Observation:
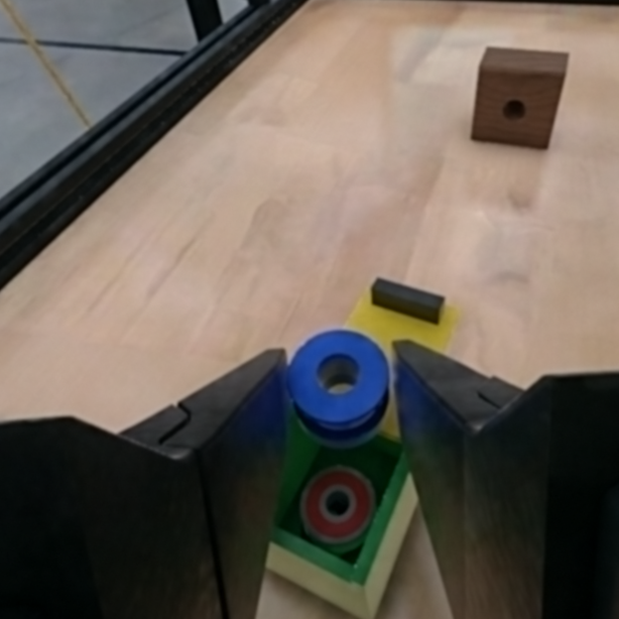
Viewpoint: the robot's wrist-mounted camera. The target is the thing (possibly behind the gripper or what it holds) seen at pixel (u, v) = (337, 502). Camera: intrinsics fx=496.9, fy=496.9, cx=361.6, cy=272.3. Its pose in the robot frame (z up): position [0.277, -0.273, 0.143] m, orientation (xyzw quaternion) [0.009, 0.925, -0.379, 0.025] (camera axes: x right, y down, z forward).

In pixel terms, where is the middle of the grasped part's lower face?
(342, 402)

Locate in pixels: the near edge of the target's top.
(345, 544)

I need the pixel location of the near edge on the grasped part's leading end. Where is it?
(352, 448)

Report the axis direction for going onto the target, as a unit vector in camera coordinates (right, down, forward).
[0.05, 0.70, 0.71]

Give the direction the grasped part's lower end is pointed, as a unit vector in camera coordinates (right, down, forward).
[0.04, 0.62, 0.79]

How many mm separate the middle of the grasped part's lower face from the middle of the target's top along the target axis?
31.3 mm

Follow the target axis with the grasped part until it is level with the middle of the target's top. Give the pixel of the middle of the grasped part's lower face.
(352, 464)

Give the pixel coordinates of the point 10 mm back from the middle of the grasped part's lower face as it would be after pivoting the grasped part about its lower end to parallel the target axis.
(338, 376)

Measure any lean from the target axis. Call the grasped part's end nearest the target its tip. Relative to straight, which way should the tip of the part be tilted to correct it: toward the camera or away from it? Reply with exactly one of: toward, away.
toward

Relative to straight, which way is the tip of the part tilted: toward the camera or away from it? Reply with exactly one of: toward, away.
away

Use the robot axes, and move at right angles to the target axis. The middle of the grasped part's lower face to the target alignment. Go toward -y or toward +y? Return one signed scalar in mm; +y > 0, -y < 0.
9.5

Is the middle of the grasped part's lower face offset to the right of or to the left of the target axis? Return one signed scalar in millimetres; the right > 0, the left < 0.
5.6

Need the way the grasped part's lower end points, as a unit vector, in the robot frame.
[0.02, -0.11, -0.99]

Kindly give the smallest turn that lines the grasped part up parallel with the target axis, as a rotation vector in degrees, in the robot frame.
[6, 1, 0]

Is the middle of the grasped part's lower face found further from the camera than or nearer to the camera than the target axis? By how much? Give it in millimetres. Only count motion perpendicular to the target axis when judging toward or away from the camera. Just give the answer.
8.5 mm further

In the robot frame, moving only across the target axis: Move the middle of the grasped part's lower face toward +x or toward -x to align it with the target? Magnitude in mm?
3.6 mm +x
